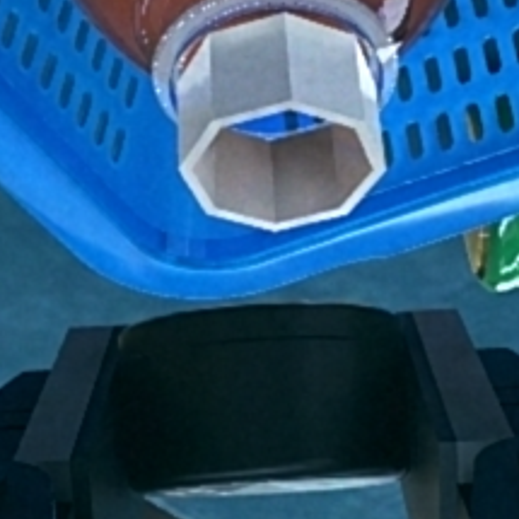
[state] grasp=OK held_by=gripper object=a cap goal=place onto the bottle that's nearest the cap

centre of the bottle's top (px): [283, 170]
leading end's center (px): [260, 327]
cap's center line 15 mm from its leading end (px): [268, 468]
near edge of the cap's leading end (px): [256, 301]
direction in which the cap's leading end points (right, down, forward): [-0.05, -0.97, 0.24]
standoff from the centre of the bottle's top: 25 mm
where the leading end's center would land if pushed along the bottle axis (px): [250, 146]
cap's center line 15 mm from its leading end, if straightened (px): [267, 453]
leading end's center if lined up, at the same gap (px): [296, 349]
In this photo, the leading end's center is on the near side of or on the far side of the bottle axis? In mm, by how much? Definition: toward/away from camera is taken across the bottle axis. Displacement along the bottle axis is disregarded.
near side, 5 mm
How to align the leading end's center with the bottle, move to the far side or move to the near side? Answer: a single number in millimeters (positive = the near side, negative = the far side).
-5
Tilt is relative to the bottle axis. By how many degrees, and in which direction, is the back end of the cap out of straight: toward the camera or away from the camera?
22°, away from the camera
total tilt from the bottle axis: 22°
